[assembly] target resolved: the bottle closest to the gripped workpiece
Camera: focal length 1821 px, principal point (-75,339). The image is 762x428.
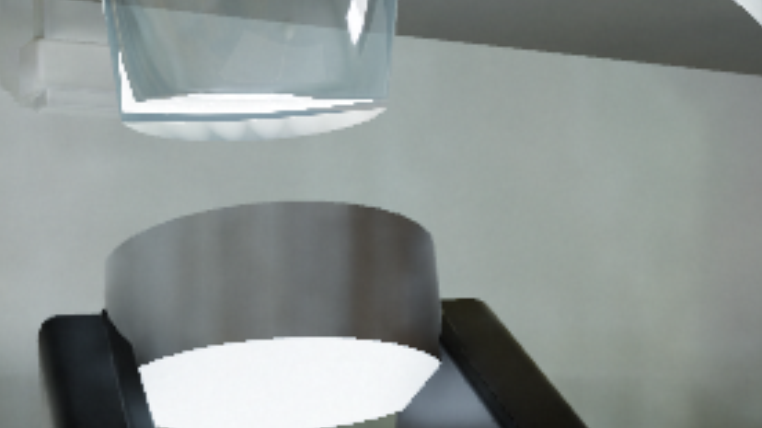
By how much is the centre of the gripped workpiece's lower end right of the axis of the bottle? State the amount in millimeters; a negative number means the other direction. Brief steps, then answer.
Leading end at (266,263), bottle at (253,111)
Gap along the axis ≈ 15.3 mm
Pushed straight on, it lands at (259,98)
Its miss has a component of 7.1 px right
Scale that way ≈ 10.91 px/mm
Offset = 7.1 / 10.91 = 0.7 mm
So: 0.7

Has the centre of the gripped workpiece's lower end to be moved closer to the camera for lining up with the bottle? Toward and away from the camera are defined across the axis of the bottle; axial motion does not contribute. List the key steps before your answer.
Leading end at (266,263), bottle at (253,111)
Gap along the axis ≈ 15.3 mm
Pushed straight on, it lands at (259,98)
Its miss has a component of 13.4 px closer to the camera
Scale that way ≈ 2.54 px/mm
Offset = 13.4 / 2.54 = 5.3 mm
So: no

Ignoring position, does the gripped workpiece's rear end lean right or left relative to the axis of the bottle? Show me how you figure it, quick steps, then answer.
Leading end at (266,263)
10 mm back along its center line: (274,368)
If it were straight, that would be at (270,372)
The difference has a component of 3.8 px right
At about 11.35 px/mm, that's 3.8 / 11.35 = 0.3 mm
Its rear end leans asin(0.3 / 10) = 2° that way, so its leading end points left
So: right

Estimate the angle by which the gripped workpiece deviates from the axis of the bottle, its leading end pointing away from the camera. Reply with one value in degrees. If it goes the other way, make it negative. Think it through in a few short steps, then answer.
If it were straight, the gripped workpiece would be seen about 81° from end-on
It's seen about 70° from end-on
Its rear end leans 81 - 70 = 11° closer to the camera, so its leading end points farther from the camera
So: 11

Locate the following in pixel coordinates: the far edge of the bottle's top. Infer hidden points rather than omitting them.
(254,141)

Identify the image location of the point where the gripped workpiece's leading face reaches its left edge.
(103,275)

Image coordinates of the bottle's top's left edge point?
(118,119)

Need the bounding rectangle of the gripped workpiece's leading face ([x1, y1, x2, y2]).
[103, 200, 434, 315]

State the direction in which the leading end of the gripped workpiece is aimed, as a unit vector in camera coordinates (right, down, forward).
[-0.01, -0.95, 0.31]
